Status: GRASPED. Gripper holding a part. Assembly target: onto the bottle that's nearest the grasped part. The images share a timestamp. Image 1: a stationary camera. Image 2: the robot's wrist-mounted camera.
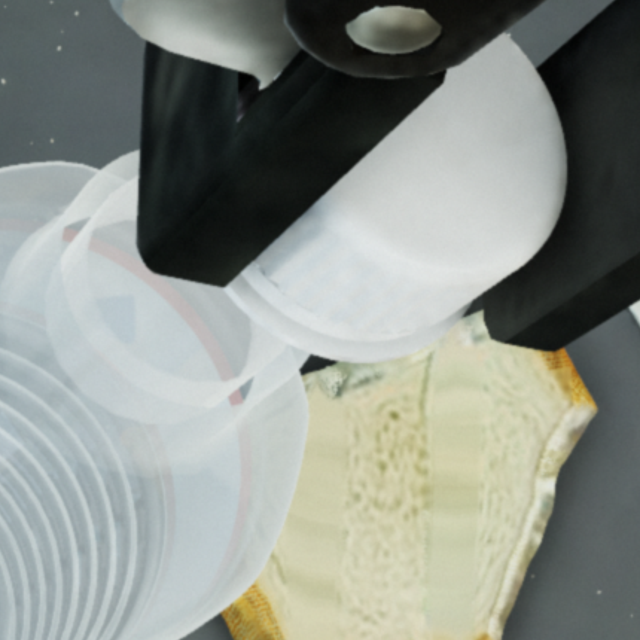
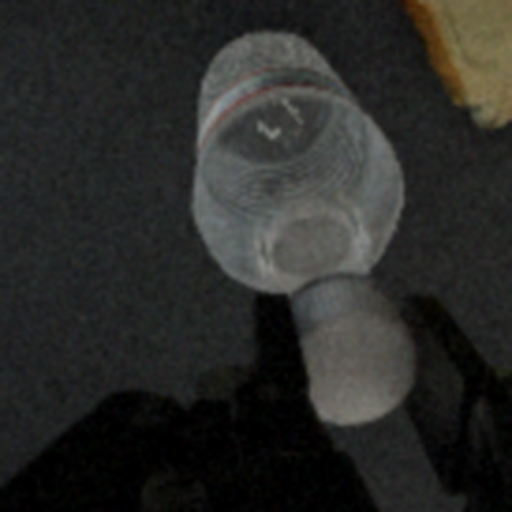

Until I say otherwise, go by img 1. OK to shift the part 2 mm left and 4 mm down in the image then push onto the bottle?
No. That move goes the wrong way. Move the part 2 mm left and 4 mm up in the image. Then slide it straight on.
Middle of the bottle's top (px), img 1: (198, 273)
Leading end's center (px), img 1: (336, 207)
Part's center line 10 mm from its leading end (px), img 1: (392, 158)
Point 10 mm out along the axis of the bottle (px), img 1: (237, 235)
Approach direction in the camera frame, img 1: [-0.48, 0.35, 0.80]
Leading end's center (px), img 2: (338, 330)
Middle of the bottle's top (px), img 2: (315, 259)
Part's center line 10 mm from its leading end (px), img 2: (346, 353)
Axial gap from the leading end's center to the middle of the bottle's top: 28 mm
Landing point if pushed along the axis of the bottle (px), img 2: (321, 276)
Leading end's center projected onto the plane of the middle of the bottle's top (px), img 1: (214, 318)

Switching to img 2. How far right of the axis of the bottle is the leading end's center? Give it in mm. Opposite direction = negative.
0
